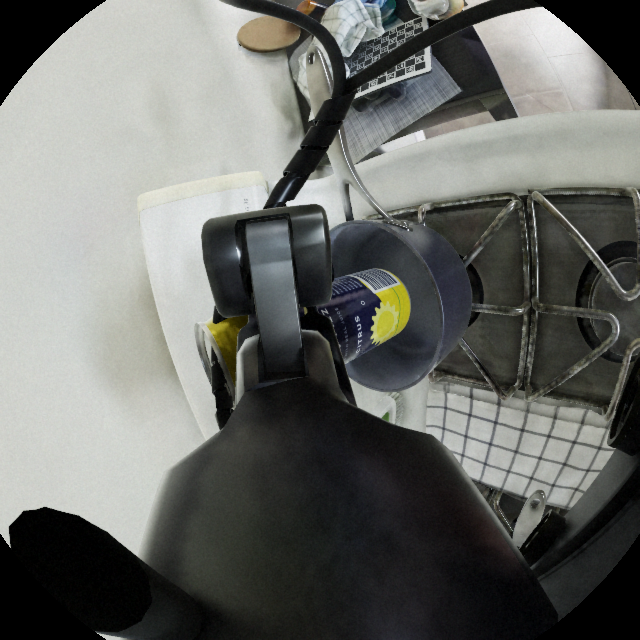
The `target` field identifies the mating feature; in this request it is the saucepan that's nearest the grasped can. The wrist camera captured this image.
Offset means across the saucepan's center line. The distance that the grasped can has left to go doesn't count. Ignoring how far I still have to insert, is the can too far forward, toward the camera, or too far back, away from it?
It's too far forward.
